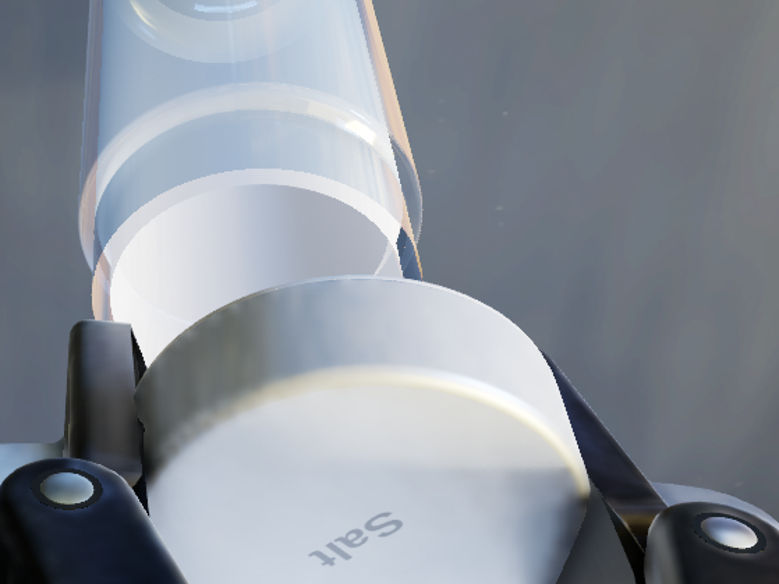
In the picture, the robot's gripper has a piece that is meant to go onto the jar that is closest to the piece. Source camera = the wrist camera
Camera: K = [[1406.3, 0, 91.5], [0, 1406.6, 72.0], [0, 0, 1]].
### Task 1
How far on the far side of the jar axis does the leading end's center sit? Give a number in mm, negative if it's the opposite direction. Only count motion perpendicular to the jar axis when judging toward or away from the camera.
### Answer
-2.4
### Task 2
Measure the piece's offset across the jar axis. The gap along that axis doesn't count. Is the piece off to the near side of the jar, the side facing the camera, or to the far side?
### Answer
near
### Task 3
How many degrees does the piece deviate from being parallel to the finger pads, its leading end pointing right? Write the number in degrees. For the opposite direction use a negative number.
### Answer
0
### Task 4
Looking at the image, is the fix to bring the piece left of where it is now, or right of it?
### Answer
The fix is to bring it left.
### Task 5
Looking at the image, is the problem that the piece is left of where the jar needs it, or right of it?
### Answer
It's right of it.
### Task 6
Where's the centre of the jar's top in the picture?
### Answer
(250, 235)
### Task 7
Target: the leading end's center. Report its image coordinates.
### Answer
(339, 431)
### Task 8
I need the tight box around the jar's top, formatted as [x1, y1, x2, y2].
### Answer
[83, 98, 419, 354]
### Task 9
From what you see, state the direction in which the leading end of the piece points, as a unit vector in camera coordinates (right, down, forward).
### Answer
[0.02, -0.57, 0.82]
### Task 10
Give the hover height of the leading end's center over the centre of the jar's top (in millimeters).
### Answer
34.8 mm
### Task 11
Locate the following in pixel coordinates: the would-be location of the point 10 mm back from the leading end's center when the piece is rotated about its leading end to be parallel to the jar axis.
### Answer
(351, 511)
